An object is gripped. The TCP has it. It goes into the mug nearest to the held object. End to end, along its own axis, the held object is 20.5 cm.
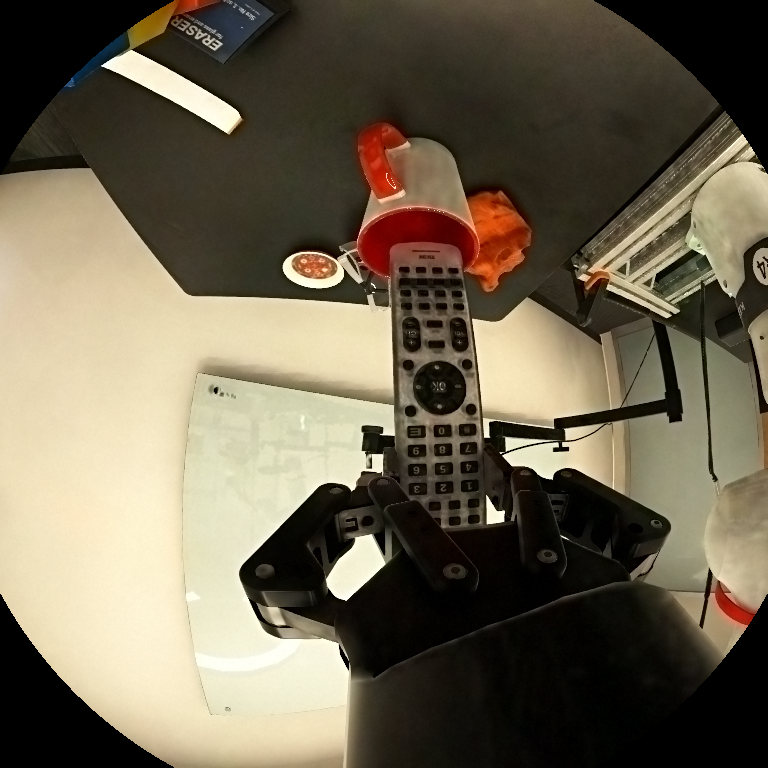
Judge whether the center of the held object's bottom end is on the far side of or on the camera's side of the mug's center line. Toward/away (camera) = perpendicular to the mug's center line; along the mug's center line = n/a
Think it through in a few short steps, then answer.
Leading end at [423, 247], mug at [418, 251]
Gap along the axis ≈ 5.6 mm
Pushed straight in, it lands at [423, 241]
Its miss has a component of 10.8 px towards the camera
Scale that way ≈ 0.88 px/mm
Offset = 10.8 / 0.88 = 12.3 mm
Answer: Camera's side
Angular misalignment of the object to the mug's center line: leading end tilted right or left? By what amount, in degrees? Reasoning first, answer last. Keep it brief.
Leading end at [423, 247]
50 mm back along its center line: [429, 309]
If it were straight, that would be at [423, 309]
The difference has a component of 6.4 px right
At about 1.63 px/mm, that's 6.4 / 1.63 = 3.9 mm
Its back end leans asin(3.9 / 50) = 4° that way, so its leading end points left
Answer: 4° left
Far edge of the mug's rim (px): [418, 282]
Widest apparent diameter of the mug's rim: 115 px
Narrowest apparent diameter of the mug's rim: 71 px
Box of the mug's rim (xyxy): [360, 211, 475, 282]
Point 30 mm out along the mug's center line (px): [418, 285]
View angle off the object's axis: 50°
